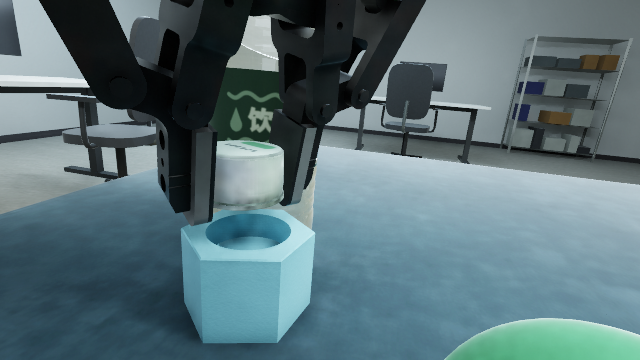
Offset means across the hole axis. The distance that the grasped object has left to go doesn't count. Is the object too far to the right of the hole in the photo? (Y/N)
N
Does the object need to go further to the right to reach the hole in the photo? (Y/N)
Y
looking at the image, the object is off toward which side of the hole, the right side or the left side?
the left side
